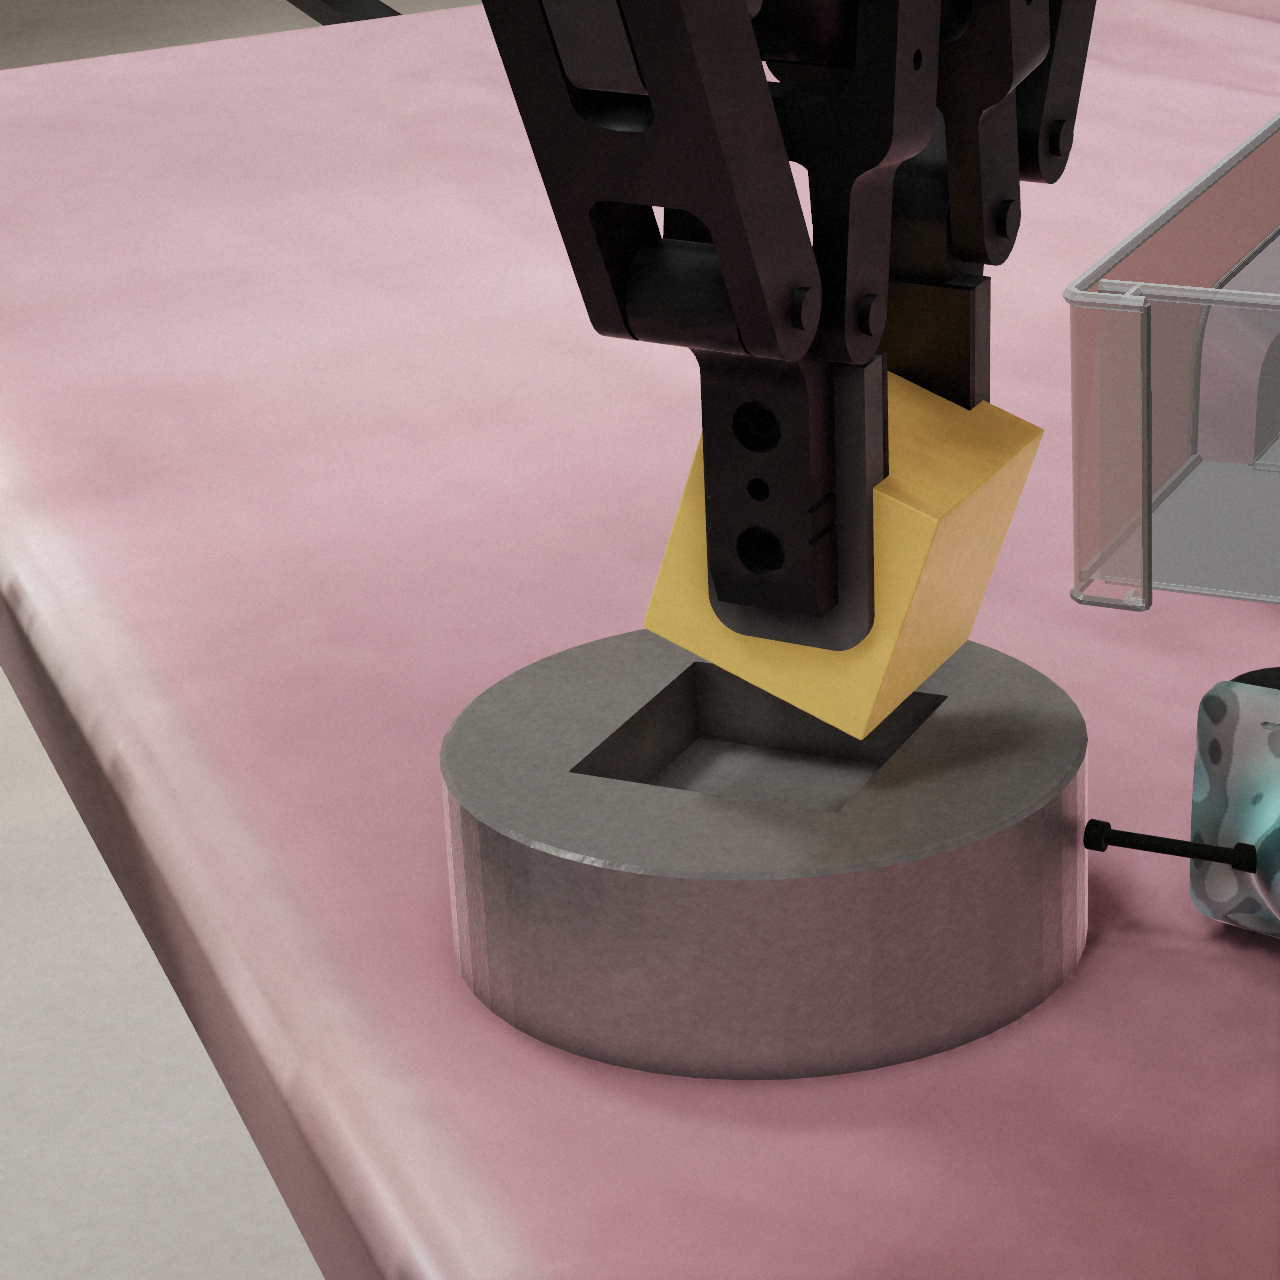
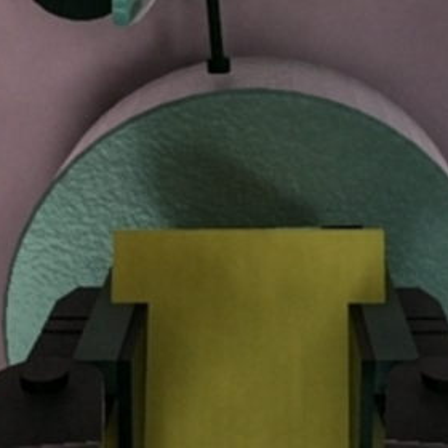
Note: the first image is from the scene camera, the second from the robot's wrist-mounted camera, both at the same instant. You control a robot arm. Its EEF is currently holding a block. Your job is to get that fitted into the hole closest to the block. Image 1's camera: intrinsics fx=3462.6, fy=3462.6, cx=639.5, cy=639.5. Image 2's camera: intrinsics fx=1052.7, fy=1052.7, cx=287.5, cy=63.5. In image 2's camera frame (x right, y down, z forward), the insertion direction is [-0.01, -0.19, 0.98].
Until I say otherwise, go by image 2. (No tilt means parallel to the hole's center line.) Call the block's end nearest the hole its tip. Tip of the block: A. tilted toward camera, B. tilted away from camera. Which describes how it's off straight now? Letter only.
B
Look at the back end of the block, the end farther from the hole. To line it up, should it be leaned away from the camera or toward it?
Away
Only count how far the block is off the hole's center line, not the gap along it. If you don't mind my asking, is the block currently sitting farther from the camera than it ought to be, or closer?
closer
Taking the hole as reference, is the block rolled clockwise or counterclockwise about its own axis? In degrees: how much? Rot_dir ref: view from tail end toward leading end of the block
clockwise, 2 deg
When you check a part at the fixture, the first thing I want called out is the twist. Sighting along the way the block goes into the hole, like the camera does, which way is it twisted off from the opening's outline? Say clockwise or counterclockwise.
clockwise
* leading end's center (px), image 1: (808, 633)
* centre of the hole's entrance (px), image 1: (762, 733)
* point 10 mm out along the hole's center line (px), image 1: (759, 663)
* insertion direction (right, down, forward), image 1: [0.05, 0.93, 0.38]
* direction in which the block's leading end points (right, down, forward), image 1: [-0.25, 0.82, 0.52]
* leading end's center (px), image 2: (249, 335)
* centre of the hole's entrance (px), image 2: (253, 334)
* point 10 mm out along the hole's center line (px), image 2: (252, 361)
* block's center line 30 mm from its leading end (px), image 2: (248, 358)
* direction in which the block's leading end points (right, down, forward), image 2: [-0.03, 0.15, 0.99]
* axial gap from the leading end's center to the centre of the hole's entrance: 15 mm
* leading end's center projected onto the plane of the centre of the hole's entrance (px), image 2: (251, 295)
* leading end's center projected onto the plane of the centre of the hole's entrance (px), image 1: (811, 740)
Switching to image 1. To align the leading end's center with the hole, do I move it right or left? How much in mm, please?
left, 7 mm
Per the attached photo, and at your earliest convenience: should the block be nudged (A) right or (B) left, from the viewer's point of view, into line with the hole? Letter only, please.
B
